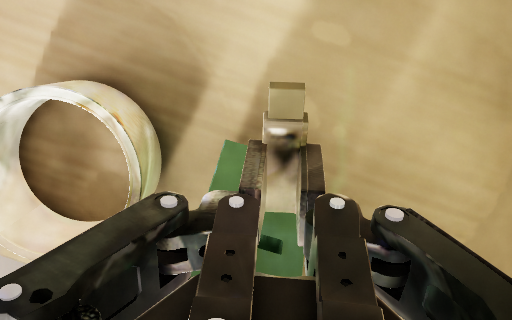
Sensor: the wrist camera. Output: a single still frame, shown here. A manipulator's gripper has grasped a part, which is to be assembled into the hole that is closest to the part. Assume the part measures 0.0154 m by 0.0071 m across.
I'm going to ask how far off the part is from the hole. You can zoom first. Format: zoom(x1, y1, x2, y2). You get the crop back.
zoom(170, 20, 420, 270)
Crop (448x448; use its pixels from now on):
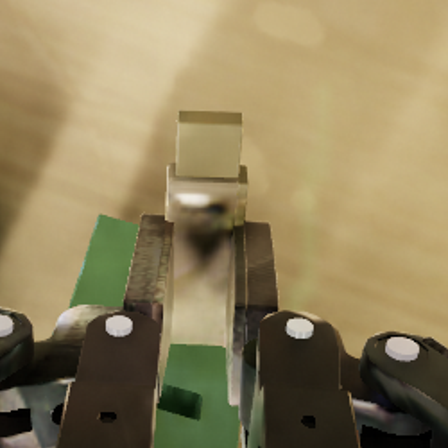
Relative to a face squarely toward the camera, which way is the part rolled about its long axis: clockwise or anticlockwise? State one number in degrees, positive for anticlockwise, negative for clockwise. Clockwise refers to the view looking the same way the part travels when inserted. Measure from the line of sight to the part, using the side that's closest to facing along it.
3
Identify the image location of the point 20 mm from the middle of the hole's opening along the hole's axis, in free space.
[190, 338]
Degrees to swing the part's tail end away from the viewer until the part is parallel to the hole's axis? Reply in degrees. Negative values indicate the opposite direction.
4
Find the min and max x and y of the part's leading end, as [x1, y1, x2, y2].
[161, 323, 232, 348]
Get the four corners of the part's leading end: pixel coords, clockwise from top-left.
[162, 323], [231, 325], [232, 348], [161, 346]
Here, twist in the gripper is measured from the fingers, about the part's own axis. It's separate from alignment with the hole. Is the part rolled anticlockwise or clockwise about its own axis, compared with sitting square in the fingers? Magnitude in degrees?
Anticlockwise, 2 deg
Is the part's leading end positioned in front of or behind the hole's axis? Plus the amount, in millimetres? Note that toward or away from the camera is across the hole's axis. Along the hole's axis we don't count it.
Behind, 1.9 mm
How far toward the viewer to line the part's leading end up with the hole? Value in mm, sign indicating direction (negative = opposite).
1.9
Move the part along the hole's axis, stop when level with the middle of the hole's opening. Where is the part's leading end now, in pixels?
[173, 394]
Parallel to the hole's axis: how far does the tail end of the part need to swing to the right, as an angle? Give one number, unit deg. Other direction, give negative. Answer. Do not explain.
12
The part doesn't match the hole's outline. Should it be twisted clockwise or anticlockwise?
clockwise
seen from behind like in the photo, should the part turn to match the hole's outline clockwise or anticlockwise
clockwise
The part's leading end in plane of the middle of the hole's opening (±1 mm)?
No
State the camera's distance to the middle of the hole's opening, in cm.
21.9 cm
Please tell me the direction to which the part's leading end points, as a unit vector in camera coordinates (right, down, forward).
[-0.02, 0.77, 0.64]
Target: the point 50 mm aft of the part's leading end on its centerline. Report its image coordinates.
[209, 144]
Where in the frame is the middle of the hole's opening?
[167, 398]
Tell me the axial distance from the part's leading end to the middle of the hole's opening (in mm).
19.7 mm
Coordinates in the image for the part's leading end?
[196, 335]
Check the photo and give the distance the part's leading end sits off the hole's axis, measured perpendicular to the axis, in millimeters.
2.3 mm
